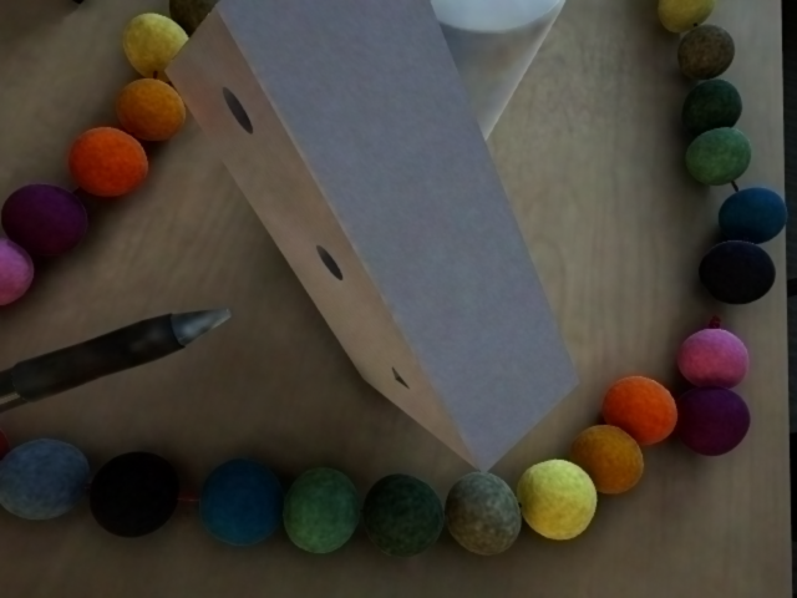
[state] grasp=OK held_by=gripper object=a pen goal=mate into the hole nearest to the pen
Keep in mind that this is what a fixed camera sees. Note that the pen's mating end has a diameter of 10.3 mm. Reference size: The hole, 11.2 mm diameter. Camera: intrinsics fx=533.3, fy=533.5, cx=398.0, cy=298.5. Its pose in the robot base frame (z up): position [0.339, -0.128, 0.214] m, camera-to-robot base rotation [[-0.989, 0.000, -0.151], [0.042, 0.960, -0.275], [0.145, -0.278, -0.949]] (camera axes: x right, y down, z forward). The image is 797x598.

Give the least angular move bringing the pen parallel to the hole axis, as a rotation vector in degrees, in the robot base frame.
[5, -7, 19]
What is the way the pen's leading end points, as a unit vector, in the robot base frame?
[-0.94, -0.31, 0.15]
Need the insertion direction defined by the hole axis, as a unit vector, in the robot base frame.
[-0.79, -0.61, 0.00]
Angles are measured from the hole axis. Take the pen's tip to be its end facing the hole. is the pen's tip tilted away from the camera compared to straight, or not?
no
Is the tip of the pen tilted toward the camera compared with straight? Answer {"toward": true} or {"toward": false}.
{"toward": true}
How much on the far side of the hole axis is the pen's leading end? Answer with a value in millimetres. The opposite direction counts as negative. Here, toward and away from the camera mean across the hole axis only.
1
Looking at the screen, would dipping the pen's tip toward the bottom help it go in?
No
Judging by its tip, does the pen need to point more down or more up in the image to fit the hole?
up
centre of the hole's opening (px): (329, 262)
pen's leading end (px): (229, 312)
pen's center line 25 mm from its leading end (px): (130, 347)
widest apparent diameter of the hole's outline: 43 px
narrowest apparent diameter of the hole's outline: 10 px
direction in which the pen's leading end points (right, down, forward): [0.94, -0.34, 0.09]
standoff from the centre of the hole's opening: 28 mm
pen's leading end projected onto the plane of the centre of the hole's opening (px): (319, 249)
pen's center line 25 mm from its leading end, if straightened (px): (138, 375)
